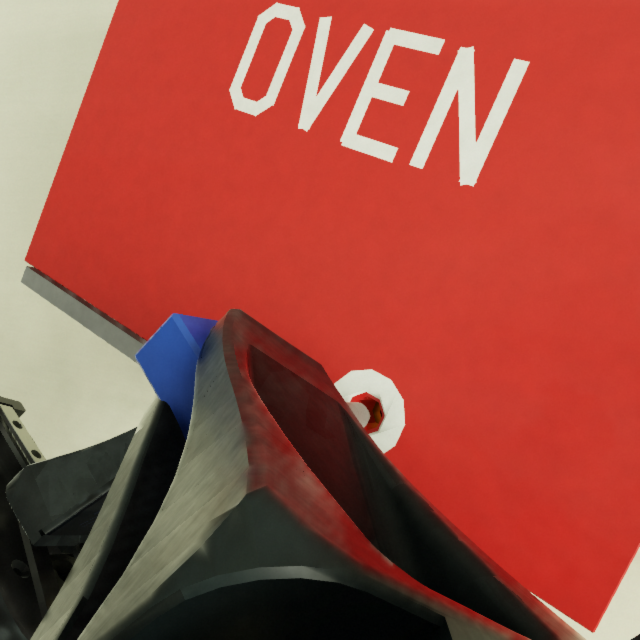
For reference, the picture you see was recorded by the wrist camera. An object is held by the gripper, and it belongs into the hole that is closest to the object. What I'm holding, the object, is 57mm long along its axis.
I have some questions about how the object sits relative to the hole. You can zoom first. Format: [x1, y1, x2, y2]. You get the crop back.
[310, 380, 410, 480]
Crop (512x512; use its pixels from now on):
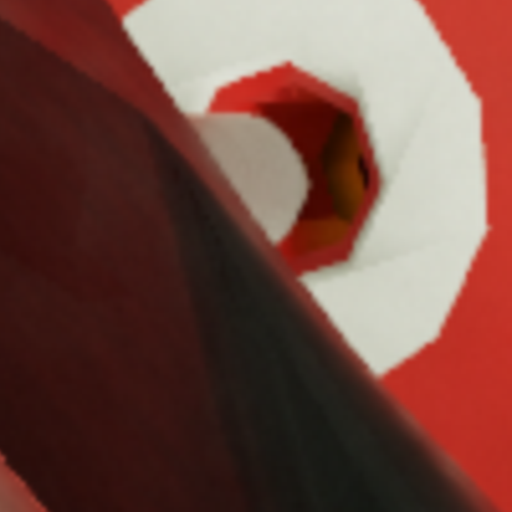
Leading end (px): (288, 182)
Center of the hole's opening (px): (275, 172)
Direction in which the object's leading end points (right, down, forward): [0.48, 0.11, 0.87]
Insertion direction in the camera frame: [0.50, 0.09, 0.86]
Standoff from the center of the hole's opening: 2.1 mm
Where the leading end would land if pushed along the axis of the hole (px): (308, 180)
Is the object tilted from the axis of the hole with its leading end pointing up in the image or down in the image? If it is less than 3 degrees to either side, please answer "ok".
ok
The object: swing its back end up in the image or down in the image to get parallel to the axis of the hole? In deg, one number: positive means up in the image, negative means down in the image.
-1
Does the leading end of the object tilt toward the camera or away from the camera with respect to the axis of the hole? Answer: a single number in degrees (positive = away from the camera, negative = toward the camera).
1
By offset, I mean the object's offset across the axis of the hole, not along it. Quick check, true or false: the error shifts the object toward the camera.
True
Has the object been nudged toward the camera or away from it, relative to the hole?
Toward it
